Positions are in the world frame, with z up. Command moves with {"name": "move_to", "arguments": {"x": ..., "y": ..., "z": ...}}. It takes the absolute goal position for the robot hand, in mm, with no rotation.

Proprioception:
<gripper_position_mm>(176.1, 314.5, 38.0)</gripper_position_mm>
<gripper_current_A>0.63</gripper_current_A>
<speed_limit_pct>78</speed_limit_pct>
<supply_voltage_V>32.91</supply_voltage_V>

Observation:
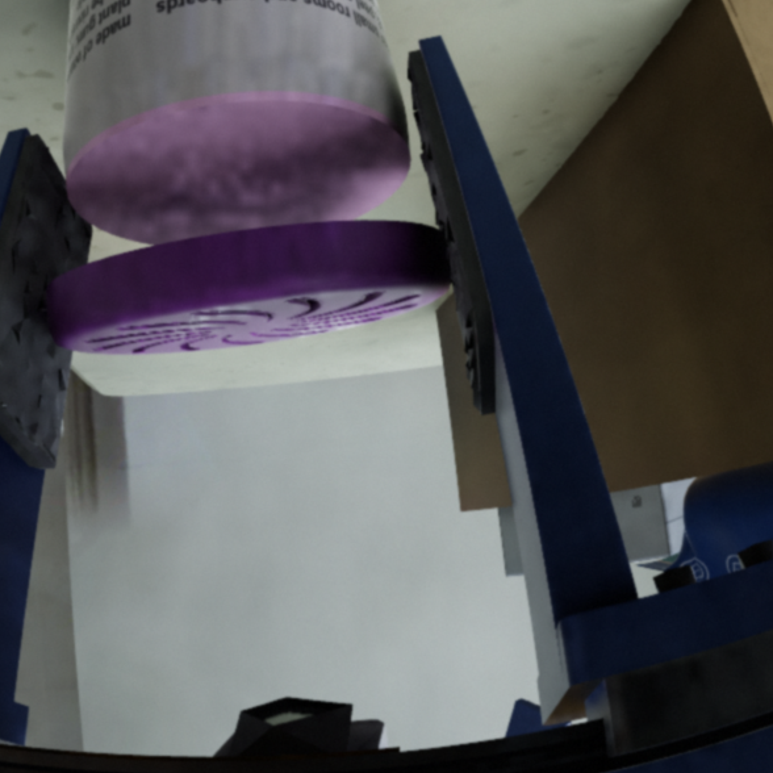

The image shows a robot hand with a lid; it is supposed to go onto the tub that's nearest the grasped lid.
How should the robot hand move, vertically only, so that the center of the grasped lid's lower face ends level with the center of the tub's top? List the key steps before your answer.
Now at (176.1, 314.5, 38.0)
Move by (0.0, 0.0, -15.1)
x: 176.1 + 0.0 = 176.1
y: 314.5 + 0.0 = 314.5
z: 38.0 - 15.1 = 22.9
So: {"name": "move_to", "arguments": {"x": 176.1, "y": 314.5, "z": 22.9}}
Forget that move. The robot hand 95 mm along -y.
{"name": "move_to", "arguments": {"x": 176.1, "y": 219.5, "z": 38.0}}
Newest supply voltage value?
32.91 V
